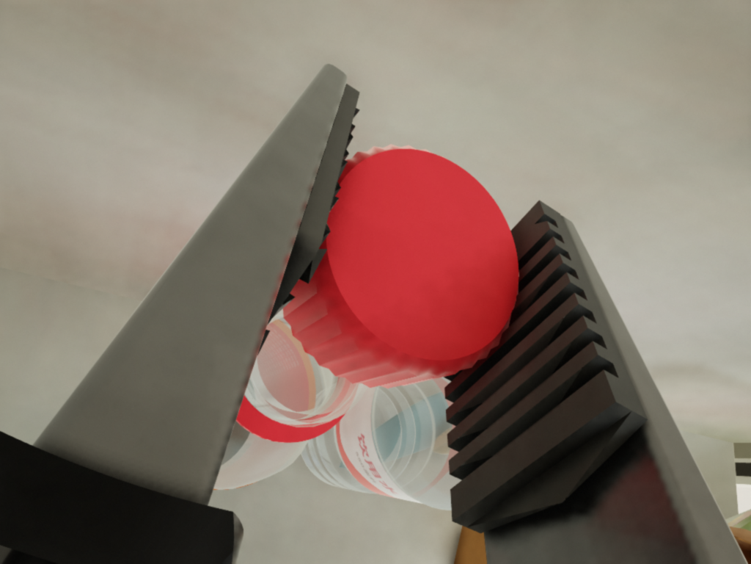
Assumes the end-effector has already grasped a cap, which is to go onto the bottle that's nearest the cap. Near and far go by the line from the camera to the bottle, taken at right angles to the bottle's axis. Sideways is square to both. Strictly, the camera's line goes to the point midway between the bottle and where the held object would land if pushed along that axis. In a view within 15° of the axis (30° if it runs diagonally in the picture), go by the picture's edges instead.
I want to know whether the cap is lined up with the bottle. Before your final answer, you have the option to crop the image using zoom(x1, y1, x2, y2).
zoom(190, 110, 550, 470)
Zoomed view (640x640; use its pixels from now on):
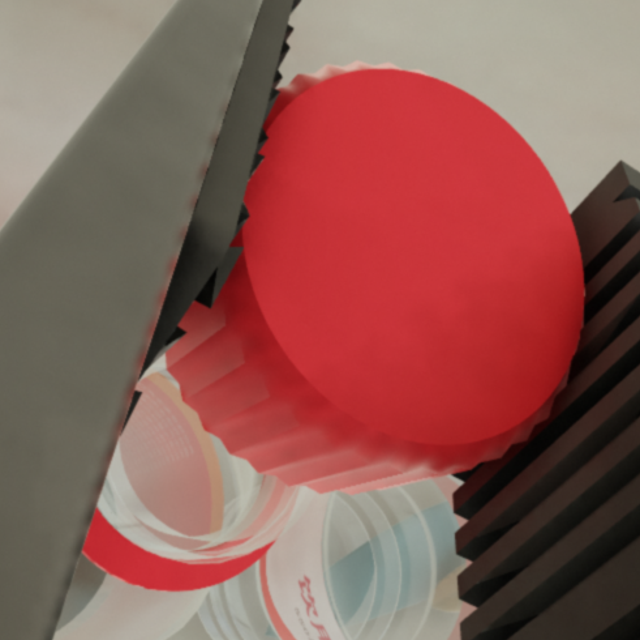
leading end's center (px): (325, 310)
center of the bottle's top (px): (220, 436)
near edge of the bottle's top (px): (116, 491)
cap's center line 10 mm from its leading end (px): (383, 275)
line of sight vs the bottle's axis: 21°
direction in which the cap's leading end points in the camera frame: [-0.43, 0.27, 0.86]
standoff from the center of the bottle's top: 30.3 mm
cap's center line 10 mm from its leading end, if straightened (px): (383, 276)
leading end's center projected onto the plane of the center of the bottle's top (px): (208, 380)
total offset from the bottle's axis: 6.2 mm
